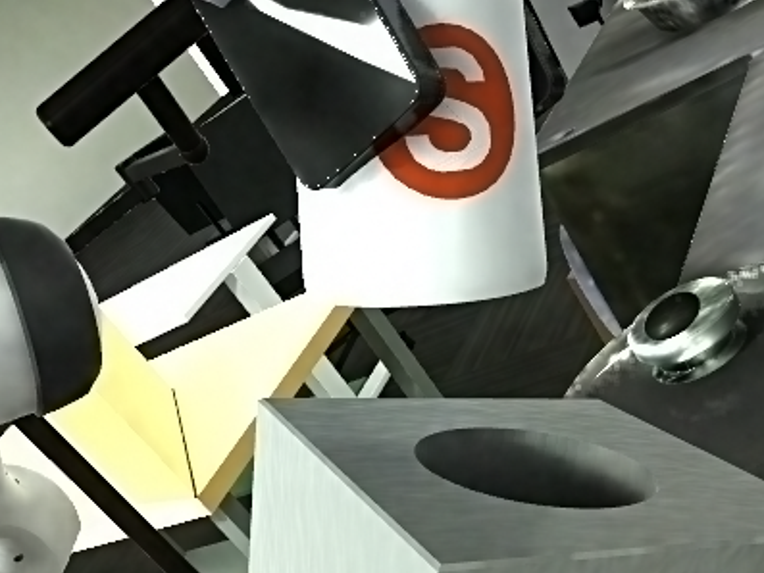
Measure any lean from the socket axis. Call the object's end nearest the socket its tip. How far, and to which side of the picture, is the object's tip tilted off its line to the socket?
11° to the right
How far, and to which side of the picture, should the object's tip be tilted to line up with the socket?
11° to the left
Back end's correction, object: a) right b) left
a
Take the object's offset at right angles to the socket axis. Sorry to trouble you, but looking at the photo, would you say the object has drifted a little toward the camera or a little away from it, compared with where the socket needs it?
away
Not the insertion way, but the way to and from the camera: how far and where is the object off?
9.7 mm too far from the camera
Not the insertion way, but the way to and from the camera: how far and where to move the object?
9.7 mm closer to the camera
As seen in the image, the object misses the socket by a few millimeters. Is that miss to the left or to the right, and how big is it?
To the left, 19.3 mm
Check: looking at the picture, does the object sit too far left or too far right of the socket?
Too far left
